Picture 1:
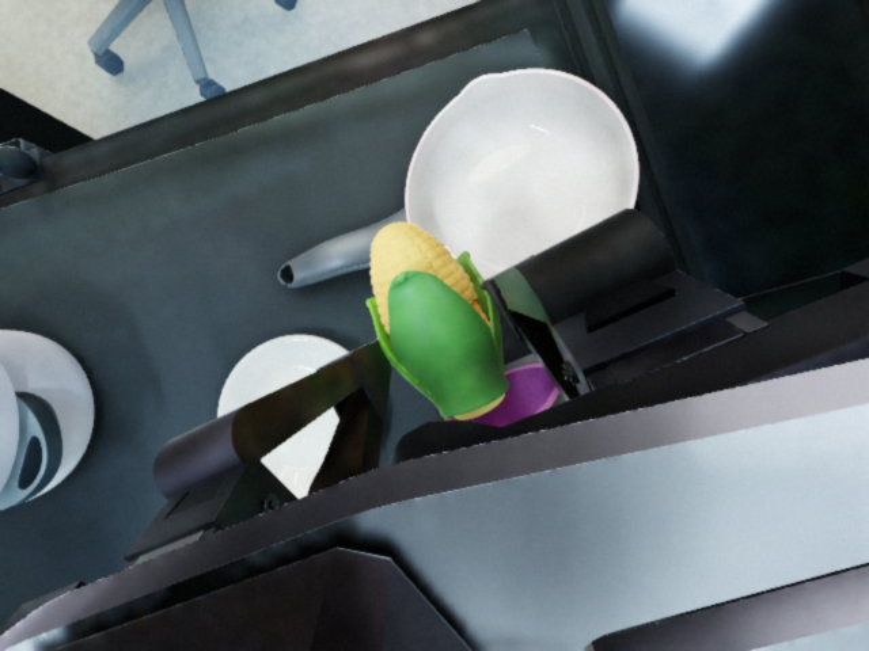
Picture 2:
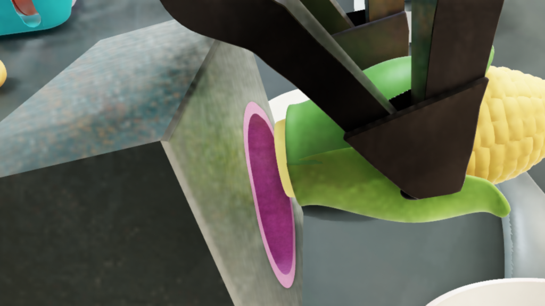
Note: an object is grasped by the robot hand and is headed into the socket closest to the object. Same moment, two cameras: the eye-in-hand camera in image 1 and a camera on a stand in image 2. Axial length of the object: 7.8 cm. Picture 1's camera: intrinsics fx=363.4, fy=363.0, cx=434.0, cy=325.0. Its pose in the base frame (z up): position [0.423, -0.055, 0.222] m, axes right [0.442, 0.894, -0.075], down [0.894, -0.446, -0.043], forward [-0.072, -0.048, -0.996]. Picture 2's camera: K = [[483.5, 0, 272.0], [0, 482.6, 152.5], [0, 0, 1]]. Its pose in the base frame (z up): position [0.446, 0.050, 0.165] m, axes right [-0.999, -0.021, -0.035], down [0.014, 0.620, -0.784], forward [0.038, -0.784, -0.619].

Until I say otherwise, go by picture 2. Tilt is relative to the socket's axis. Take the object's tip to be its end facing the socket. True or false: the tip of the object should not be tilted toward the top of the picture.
True
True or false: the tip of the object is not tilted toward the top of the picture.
False
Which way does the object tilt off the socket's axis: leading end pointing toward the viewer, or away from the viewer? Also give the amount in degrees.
2° toward
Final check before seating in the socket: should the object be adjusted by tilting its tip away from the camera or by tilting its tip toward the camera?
It should be adjusted by tilting its tip 2° away from the camera.
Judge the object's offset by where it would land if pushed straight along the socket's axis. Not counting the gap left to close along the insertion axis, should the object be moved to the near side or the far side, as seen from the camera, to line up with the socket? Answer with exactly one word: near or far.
near
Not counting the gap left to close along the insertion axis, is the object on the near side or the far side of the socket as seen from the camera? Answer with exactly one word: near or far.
far
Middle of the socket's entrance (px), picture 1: (503,397)
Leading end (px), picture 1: (479,404)
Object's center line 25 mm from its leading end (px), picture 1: (451,349)
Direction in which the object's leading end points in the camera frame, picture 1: [0.45, 0.89, 0.11]
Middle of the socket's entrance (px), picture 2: (274,191)
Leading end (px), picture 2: (281,159)
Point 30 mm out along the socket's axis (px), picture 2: (380,170)
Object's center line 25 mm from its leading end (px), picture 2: (367,146)
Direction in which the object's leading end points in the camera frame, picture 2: [-0.98, 0.16, 0.15]
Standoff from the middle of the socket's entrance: 3.0 mm
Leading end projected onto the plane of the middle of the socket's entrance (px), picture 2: (271,161)
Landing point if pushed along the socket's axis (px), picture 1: (482,410)
